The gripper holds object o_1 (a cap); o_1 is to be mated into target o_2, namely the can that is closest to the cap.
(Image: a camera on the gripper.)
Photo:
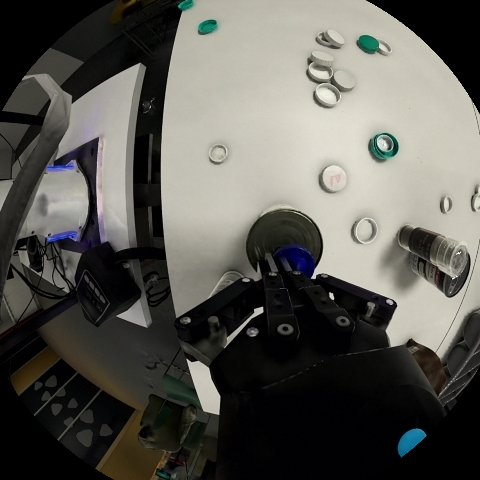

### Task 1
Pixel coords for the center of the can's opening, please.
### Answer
(284, 248)
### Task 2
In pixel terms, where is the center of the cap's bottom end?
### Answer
(291, 263)
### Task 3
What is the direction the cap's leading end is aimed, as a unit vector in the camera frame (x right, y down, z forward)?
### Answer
[0.18, -0.29, 0.94]
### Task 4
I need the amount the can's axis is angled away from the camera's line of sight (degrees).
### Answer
17°
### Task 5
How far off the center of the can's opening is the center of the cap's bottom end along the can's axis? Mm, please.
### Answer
Hard to tell at this size: probably 0 to 13 mm. A closer look would settle it.
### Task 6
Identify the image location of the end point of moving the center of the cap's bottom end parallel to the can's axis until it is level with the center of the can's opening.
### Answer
(291, 260)
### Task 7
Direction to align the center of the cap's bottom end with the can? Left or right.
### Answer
Left
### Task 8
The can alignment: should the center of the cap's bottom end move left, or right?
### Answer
Left
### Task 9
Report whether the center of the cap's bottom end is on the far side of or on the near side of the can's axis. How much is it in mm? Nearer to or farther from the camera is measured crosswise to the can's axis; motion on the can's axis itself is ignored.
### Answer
Far side, 14 mm
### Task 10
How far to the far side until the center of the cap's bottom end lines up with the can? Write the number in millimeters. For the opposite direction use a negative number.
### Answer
-14
